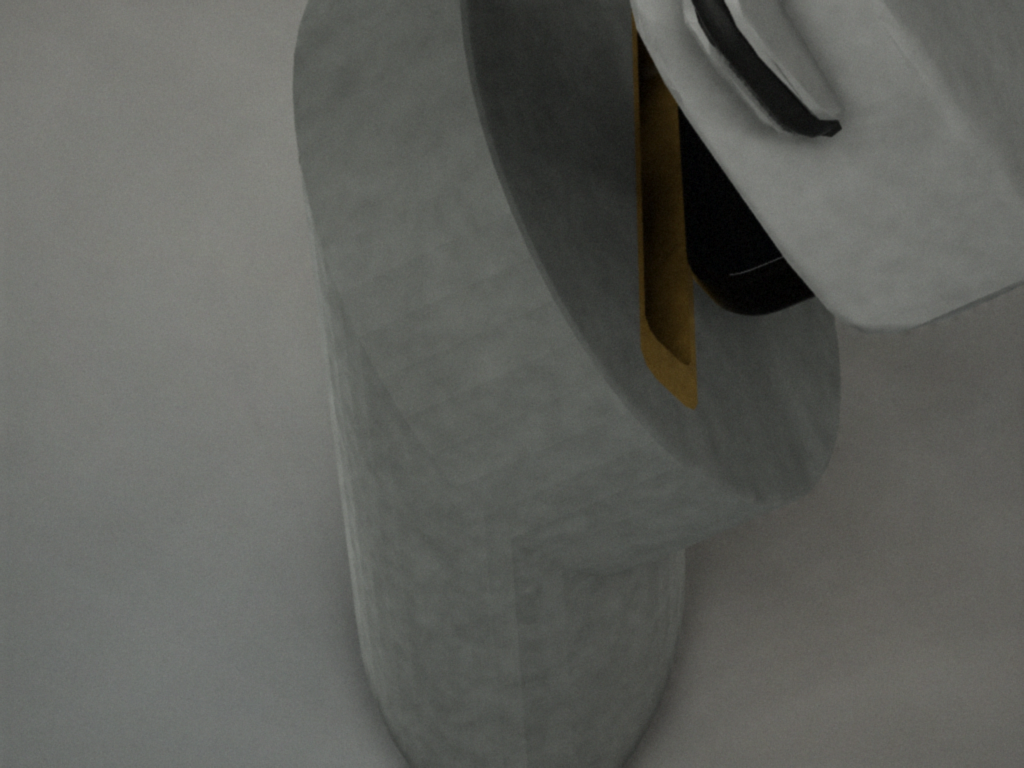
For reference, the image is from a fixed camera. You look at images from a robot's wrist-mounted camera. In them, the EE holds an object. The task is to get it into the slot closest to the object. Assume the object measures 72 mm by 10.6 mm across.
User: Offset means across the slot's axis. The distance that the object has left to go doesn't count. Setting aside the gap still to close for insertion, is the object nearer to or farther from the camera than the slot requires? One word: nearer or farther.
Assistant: nearer

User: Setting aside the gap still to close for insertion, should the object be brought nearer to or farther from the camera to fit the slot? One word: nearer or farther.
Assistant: farther

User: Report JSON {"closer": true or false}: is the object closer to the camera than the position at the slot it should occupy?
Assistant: {"closer": true}

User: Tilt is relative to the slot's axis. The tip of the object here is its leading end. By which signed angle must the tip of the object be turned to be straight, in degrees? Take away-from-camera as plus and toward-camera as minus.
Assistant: +2°

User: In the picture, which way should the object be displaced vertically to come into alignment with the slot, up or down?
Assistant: Down

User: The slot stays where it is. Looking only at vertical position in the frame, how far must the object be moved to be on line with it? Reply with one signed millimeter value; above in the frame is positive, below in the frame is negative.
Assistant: -0.8 mm

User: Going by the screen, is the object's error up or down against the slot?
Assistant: The error is up on the screen.

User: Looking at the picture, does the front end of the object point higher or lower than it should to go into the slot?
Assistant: higher

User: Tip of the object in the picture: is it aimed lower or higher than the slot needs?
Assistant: higher
